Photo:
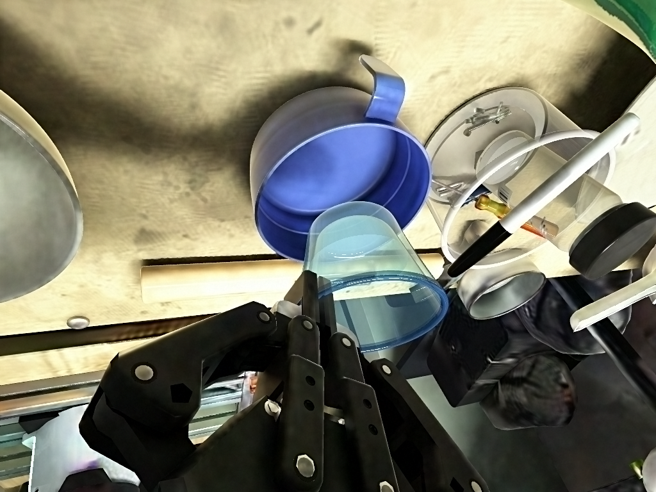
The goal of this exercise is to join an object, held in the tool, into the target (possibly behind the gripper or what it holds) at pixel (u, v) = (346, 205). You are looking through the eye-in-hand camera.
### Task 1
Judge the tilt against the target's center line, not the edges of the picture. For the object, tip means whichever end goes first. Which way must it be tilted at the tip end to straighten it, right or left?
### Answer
left
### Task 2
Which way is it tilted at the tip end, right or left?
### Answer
right
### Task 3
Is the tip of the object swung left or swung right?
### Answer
It's swung right.
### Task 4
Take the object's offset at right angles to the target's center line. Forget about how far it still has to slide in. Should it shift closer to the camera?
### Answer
Yes
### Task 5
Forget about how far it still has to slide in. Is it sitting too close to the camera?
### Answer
No
